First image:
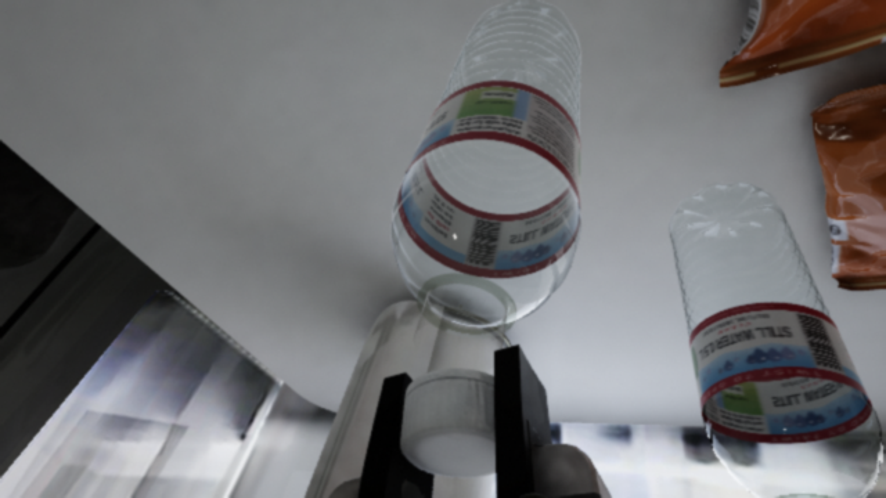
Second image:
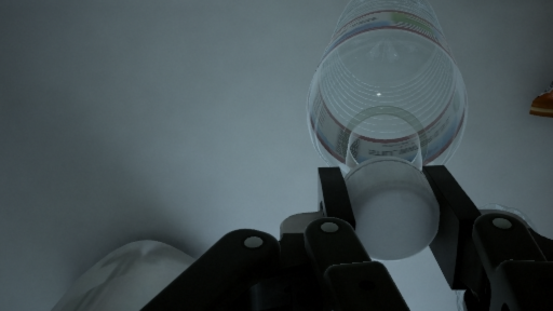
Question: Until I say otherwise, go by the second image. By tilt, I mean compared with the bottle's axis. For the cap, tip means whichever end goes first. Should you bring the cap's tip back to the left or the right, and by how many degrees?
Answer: The right, 10°
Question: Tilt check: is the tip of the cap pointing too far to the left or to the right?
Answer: left
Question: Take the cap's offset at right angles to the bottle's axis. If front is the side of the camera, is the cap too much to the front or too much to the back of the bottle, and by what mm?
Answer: Too much to the back, 5.9 mm.
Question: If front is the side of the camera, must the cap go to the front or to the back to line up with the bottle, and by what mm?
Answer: To the front, 5.9 mm.
